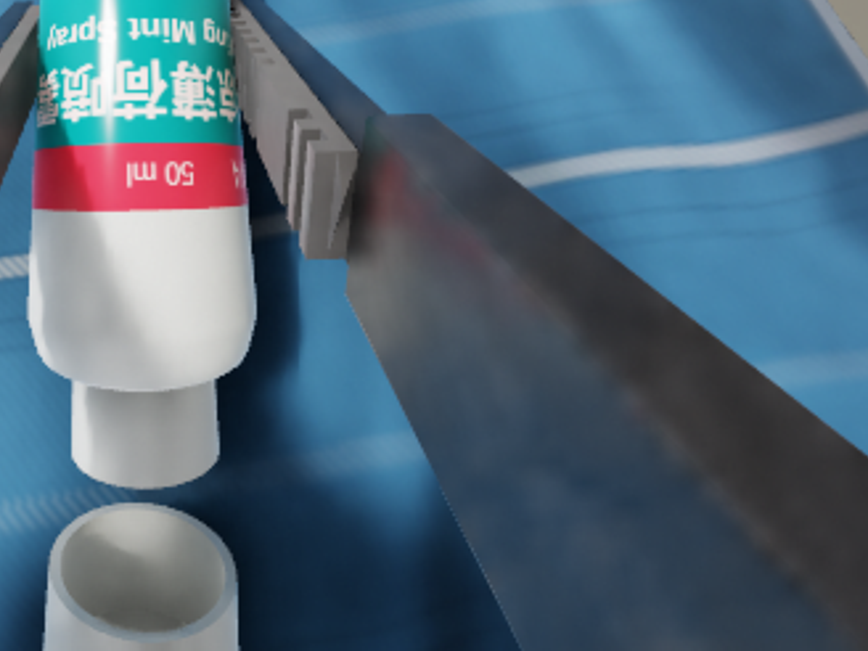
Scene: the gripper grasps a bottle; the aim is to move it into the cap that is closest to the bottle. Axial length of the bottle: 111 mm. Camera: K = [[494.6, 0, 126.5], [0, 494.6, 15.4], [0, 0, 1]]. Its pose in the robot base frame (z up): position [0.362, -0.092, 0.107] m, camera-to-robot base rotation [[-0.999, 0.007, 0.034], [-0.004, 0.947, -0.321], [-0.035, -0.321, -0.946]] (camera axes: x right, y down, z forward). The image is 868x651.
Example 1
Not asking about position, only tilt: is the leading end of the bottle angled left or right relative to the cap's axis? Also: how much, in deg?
3 degrees right

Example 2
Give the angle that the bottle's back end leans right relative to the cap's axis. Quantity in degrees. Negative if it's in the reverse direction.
-3

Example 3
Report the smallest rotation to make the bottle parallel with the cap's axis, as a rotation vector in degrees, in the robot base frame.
[0, 0, -3]

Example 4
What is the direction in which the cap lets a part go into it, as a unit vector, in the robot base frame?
[0.03, 1.00, -0.01]

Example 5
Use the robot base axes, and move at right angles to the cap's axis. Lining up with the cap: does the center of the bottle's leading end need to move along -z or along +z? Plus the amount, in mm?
0.1 mm +z

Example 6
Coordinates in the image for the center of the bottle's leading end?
(145, 445)

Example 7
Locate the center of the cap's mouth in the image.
(142, 560)

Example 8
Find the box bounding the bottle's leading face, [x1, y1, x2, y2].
[72, 413, 218, 488]

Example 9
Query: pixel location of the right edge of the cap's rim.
(225, 567)

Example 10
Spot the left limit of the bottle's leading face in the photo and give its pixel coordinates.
(72, 445)

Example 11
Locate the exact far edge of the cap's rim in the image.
(143, 508)

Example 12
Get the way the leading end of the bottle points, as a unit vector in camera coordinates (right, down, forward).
[0.02, 0.95, -0.32]

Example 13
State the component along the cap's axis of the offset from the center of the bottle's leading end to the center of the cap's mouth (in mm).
12.4

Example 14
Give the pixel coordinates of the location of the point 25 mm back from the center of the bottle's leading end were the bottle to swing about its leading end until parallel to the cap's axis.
(149, 250)

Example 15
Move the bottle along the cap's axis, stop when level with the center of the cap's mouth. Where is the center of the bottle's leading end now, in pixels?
(143, 560)

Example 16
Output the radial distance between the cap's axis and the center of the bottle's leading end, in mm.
0.2
